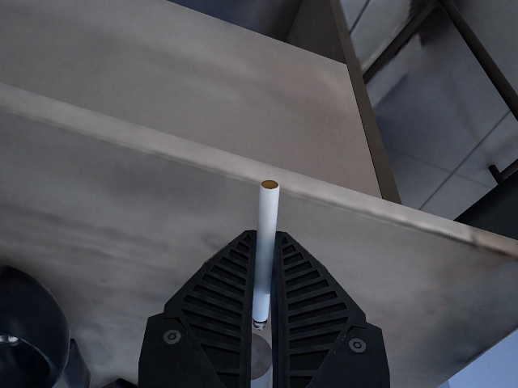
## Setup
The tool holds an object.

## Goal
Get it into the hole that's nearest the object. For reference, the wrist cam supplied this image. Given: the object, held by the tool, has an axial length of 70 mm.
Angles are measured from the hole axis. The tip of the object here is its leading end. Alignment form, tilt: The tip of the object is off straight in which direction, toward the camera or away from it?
The tip is off straight by 8° toward the camera.
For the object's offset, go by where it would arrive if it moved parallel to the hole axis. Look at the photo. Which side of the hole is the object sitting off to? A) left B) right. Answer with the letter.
B
